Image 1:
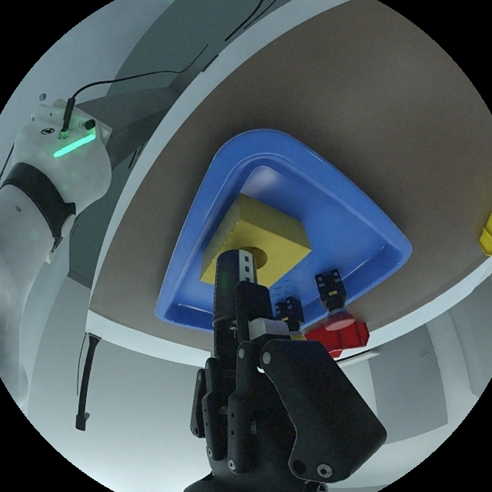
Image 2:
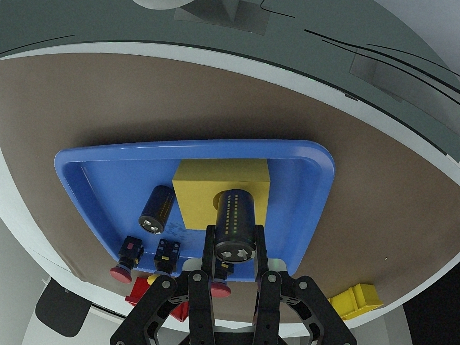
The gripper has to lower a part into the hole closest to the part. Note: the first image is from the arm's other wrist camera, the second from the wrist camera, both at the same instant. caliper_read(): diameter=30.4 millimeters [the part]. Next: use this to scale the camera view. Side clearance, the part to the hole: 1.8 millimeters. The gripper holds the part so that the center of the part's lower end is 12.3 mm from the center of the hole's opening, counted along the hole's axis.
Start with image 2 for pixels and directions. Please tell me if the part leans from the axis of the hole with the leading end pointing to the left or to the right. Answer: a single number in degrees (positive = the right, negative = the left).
-0.5
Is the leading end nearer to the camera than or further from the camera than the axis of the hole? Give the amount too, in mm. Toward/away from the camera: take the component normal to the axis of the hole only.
Nearer, 15 mm
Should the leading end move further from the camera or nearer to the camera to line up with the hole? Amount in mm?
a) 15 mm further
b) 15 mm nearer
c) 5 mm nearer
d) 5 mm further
a
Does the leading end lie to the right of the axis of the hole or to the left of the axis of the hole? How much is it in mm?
Right, 5 mm
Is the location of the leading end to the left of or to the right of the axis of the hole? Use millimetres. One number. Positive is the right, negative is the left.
5
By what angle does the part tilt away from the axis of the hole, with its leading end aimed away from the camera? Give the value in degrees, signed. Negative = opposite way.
-0.2
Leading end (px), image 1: (236, 261)
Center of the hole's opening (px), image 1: (248, 259)
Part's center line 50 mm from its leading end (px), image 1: (236, 323)
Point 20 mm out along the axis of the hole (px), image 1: (248, 279)
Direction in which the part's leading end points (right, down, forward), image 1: [-0.03, -0.72, 0.69]
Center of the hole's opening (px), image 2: (230, 203)
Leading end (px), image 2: (236, 201)
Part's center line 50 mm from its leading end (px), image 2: (234, 251)
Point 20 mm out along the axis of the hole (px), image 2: (229, 219)
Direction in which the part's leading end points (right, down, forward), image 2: [0.05, -0.59, 0.81]
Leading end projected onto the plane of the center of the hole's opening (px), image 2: (237, 192)
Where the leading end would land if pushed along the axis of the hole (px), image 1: (236, 250)
